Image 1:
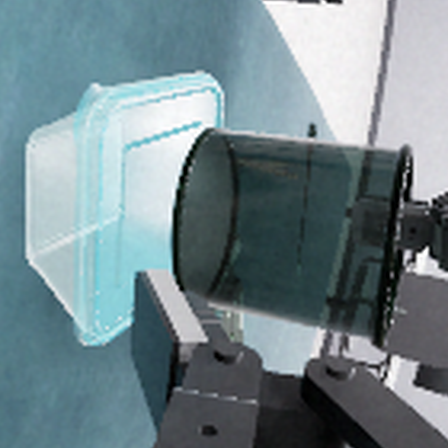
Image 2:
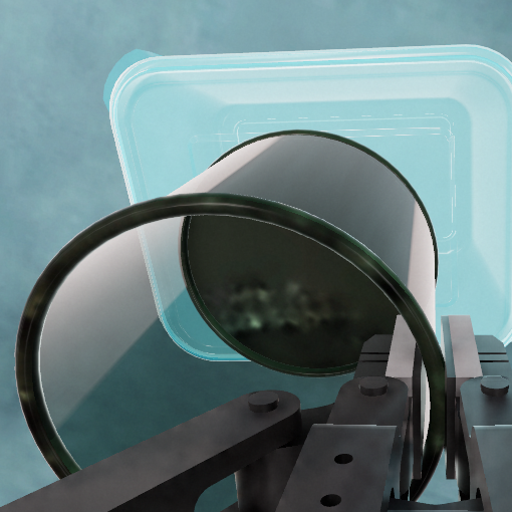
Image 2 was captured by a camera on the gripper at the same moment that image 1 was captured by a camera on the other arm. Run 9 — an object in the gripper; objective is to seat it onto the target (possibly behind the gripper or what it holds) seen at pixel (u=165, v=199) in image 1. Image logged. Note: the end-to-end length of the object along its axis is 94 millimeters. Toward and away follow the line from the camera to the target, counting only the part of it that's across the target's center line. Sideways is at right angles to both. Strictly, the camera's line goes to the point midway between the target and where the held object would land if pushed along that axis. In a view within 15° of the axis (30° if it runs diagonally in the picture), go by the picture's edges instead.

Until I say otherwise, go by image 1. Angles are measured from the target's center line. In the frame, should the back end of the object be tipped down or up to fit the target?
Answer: down
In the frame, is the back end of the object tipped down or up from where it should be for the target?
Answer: up
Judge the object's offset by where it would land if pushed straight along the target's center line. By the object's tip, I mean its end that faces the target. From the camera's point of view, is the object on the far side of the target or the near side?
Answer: The near side
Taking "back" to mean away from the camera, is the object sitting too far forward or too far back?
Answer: too far forward
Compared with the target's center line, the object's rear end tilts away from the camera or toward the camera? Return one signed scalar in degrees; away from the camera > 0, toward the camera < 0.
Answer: 1
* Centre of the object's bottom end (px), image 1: (204, 216)
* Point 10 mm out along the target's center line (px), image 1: (184, 203)
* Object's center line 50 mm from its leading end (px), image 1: (306, 231)
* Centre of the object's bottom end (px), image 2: (310, 260)
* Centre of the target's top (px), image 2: (327, 226)
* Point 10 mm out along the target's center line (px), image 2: (322, 236)
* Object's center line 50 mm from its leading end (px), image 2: (277, 322)
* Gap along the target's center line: 21.8 mm
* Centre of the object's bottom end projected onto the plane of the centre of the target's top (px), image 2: (322, 236)
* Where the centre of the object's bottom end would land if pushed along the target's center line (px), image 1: (163, 208)
